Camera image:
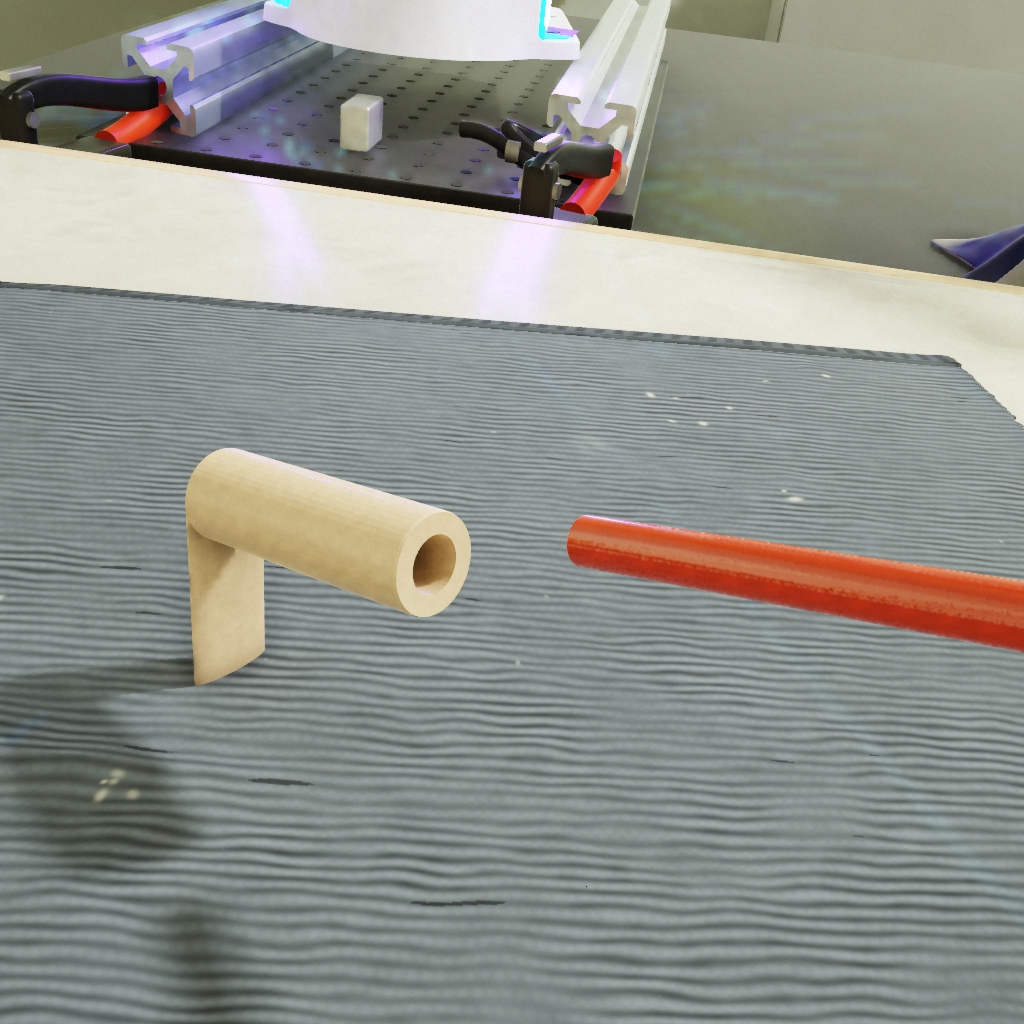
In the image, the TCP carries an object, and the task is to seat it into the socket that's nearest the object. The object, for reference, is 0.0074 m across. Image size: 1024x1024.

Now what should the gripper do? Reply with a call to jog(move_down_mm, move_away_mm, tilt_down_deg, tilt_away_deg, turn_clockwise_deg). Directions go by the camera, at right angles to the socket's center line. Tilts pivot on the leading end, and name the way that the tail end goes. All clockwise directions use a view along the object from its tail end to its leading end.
jog(9.7, -3.4, 5, 7, 0)
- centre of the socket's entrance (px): (434, 564)
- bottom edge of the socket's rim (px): (425, 595)
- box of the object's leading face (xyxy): [566, 514, 601, 566]
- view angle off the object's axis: 50 degrees
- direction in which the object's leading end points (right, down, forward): [-0.71, -0.11, 0.70]
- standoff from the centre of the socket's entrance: 0.0218 m
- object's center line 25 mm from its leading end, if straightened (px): (742, 586)
